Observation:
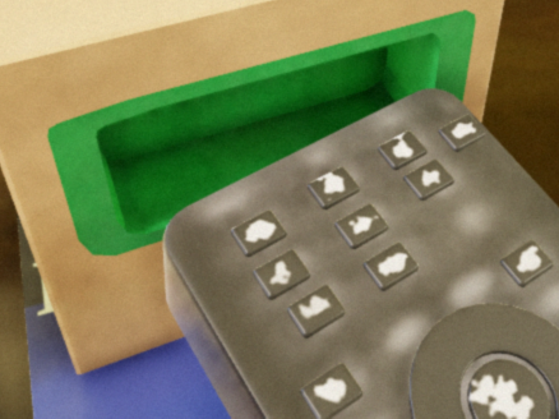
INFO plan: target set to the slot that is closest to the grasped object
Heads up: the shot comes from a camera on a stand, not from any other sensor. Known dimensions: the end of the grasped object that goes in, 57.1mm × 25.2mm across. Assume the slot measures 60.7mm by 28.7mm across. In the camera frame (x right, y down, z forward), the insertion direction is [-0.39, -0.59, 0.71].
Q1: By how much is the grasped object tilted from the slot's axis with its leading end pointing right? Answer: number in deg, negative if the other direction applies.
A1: -8
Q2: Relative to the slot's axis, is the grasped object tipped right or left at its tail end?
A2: Right
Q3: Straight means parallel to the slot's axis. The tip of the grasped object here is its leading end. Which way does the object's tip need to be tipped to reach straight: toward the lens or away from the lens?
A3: Away from the lens, by 14°.
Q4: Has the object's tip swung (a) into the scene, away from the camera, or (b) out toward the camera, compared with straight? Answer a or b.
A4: b
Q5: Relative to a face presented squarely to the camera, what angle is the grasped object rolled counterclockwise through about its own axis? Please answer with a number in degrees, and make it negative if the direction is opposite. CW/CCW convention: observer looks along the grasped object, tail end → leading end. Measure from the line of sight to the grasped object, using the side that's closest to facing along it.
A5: -23
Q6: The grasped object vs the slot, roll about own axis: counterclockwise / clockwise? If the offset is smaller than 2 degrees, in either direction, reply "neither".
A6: neither
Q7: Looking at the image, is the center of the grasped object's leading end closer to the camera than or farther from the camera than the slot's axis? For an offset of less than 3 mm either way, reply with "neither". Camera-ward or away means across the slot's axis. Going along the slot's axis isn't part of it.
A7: Farther
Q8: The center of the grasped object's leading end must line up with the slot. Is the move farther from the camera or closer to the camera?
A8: Closer
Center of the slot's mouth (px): (282, 135)
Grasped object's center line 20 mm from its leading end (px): (369, 272)
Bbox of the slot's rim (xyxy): [93, 30, 442, 241]
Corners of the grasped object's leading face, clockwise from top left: (160, 215), (432, 80), (406, 152), (165, 283)
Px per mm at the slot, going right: 5.7
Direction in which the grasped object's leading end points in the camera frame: [-0.56, -0.67, 0.49]
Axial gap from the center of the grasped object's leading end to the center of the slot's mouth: 7.0 mm
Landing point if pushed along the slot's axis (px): (287, 152)
